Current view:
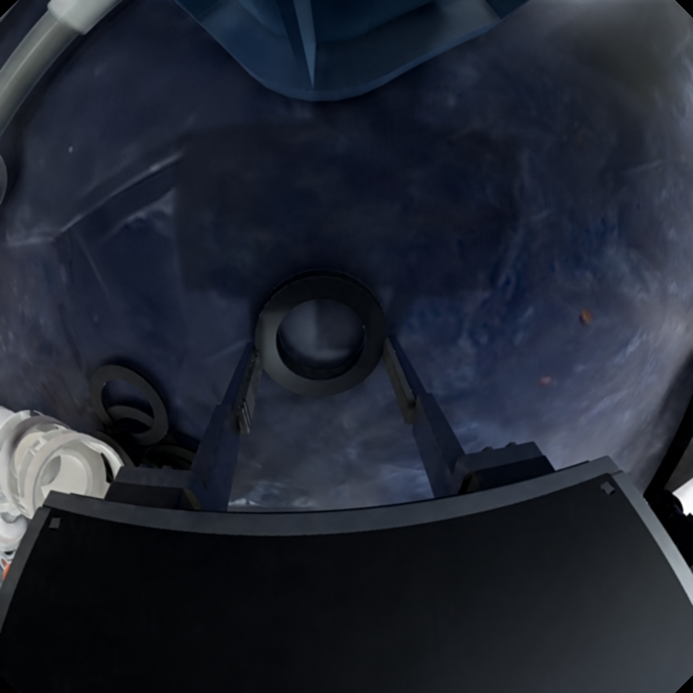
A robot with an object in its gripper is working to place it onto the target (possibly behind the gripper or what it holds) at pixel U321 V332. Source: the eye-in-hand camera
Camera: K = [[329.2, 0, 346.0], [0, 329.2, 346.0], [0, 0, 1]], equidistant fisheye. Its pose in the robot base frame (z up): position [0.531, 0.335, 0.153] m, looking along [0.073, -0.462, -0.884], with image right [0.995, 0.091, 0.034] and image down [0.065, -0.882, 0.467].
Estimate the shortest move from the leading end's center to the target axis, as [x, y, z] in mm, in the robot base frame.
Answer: [0.2, 1.9, 0.0]
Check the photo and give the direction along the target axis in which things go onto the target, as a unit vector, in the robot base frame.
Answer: [0.00, 0.00, -1.00]
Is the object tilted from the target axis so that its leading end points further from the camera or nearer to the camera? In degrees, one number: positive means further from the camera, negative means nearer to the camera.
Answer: 1
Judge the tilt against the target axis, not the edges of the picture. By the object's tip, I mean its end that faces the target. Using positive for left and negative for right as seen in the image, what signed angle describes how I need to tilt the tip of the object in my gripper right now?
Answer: -5°
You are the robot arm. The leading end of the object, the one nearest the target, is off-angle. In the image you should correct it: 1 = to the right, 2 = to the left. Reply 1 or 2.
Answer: 1
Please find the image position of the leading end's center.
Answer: (320, 340)
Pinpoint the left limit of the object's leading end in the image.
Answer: (255, 337)
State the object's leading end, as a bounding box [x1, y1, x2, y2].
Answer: [255, 276, 384, 394]
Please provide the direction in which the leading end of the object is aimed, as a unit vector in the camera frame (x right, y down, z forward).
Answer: [-0.13, -0.45, 0.88]
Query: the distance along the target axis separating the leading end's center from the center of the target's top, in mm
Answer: 4
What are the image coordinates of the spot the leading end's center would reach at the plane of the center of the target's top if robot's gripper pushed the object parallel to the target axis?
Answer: (321, 336)
